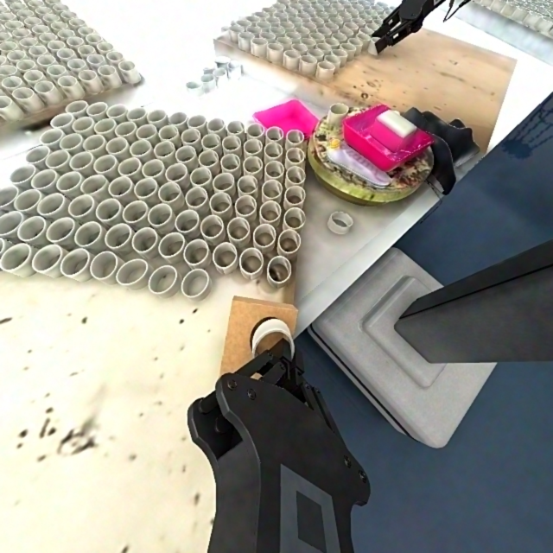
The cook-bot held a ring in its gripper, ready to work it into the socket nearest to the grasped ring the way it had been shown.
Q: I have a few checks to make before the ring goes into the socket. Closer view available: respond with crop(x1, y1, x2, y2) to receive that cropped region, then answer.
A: crop(220, 270, 320, 370)
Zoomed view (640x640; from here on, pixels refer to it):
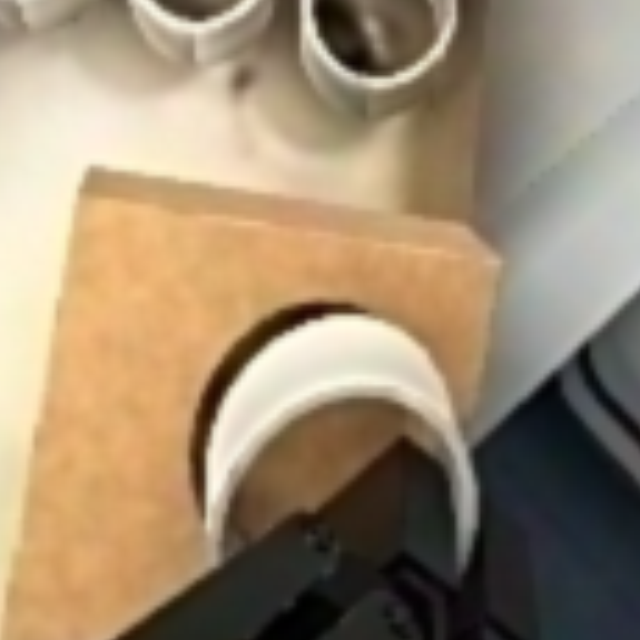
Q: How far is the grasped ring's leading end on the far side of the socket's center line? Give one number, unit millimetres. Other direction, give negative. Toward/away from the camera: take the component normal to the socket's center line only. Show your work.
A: Leading end at [328, 451], socket at [307, 438]
Gap along the axis ≈ 12.4 mm
Pushed straight in, it lands at [318, 416]
Its miss has a component of 16.9 px towards the camera
Scale that way ≈ 7.74 px/mm
Offset = 16.9 / 7.74 = 2.2 mm
=> -2.2
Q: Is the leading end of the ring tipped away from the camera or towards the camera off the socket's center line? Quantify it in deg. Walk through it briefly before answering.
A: If it were straight, the ring would be seen about 21° from end-on
It's seen about 28° from end-on
Its rear end leans 28 - 21 = 7° away from the camera, so its leading end points towards the camera
=> towards, 7°
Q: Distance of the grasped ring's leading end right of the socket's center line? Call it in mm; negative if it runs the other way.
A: 2.0
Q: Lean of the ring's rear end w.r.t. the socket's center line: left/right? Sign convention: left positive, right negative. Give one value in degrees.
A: 4
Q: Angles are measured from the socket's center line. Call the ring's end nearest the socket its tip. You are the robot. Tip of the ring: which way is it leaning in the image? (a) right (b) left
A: a
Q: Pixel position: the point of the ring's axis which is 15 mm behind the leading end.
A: [339, 520]
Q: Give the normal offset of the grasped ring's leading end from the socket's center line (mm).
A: 3.0 mm
